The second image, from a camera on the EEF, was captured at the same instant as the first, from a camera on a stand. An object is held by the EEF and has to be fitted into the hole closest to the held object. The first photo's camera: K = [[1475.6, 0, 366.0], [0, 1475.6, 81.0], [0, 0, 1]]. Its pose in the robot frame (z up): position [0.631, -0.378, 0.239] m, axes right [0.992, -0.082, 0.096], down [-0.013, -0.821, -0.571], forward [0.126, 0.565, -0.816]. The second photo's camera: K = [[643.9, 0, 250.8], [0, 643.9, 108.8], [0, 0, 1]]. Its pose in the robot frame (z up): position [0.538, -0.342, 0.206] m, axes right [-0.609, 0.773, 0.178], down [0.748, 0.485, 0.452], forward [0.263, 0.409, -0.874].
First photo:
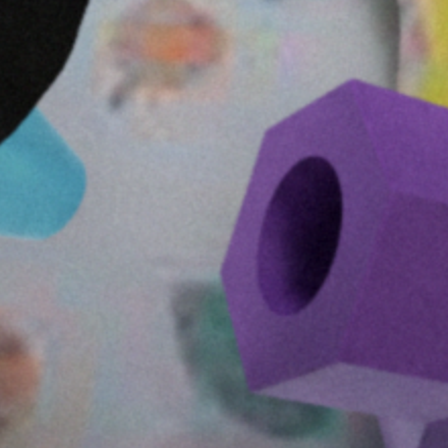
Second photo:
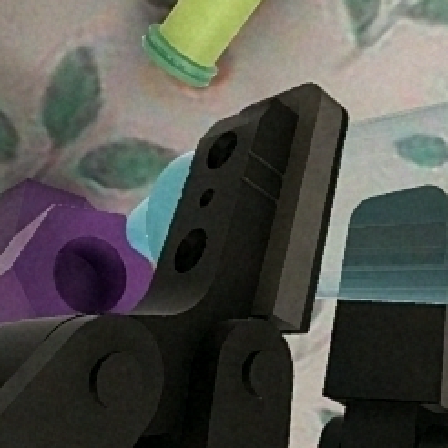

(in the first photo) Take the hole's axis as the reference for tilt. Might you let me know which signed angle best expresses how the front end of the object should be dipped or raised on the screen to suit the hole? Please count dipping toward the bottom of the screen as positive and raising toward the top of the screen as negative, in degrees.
-13.5°

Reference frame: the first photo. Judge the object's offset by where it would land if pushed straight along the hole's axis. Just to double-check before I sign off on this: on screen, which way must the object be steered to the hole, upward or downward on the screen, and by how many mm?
Upward, 2.8 mm

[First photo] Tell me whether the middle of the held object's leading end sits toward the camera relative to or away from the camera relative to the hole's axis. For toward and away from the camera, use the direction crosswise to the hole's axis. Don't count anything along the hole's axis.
toward

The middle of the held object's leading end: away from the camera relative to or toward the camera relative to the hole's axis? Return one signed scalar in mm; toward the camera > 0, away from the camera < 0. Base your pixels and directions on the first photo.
1.9

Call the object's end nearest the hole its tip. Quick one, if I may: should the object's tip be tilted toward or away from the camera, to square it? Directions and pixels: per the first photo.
Toward

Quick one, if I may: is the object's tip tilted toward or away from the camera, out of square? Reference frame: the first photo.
Away
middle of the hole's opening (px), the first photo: [298, 235]
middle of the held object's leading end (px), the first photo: [61, 201]
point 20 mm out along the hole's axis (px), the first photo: [166, 203]
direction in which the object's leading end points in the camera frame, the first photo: [0.67, 0.47, 0.58]
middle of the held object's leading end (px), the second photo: [144, 229]
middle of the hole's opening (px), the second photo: [91, 274]
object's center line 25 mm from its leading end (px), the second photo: [206, 223]
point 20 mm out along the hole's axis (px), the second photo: [126, 252]
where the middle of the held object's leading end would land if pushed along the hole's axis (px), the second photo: [80, 270]
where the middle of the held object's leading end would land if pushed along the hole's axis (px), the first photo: [299, 256]

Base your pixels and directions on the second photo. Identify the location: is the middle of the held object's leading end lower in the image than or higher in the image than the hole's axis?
higher
